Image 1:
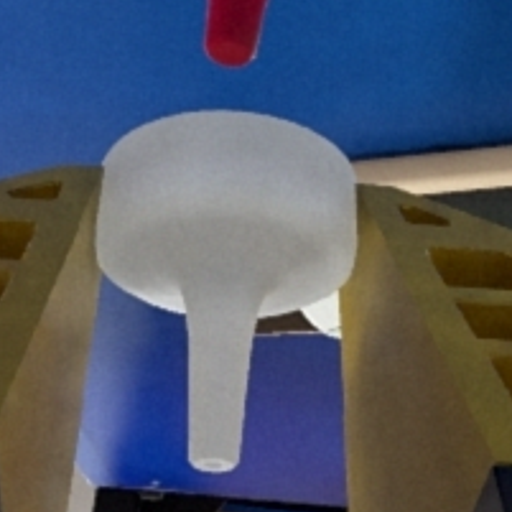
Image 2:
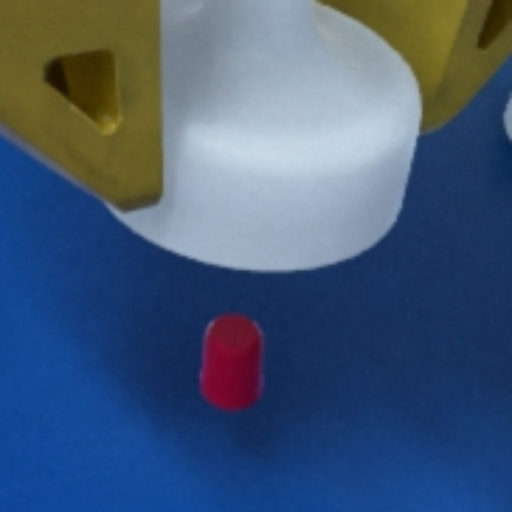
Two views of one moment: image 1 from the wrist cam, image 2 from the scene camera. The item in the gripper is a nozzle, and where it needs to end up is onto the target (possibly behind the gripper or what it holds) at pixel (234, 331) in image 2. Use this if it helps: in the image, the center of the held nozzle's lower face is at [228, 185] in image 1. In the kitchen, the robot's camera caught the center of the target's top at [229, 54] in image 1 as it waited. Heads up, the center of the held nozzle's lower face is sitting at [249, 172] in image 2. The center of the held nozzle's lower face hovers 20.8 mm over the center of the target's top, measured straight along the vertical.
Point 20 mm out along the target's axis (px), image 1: [211, 185]
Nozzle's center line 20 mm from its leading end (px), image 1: [220, 331]
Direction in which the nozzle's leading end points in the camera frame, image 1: [0.03, -0.86, 0.51]
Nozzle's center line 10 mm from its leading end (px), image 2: [256, 73]
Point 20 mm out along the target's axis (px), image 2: [242, 196]
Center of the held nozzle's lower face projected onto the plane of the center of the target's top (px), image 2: [240, 314]
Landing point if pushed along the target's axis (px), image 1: [246, 48]

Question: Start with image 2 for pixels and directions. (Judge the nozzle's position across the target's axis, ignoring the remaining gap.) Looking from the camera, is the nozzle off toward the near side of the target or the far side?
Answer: Far side

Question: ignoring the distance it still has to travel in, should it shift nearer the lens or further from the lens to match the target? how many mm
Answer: nearer the lens, 2.9 mm

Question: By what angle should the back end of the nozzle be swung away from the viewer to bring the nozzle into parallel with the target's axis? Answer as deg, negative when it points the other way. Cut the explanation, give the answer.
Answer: -6

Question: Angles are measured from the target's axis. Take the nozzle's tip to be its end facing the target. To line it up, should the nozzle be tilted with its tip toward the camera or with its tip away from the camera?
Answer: Tilt it 6° with its tip away from the camera.

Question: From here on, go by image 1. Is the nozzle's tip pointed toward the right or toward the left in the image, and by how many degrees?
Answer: Toward the left, 4°

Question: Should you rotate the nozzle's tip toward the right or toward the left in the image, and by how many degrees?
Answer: Toward the right, 4°
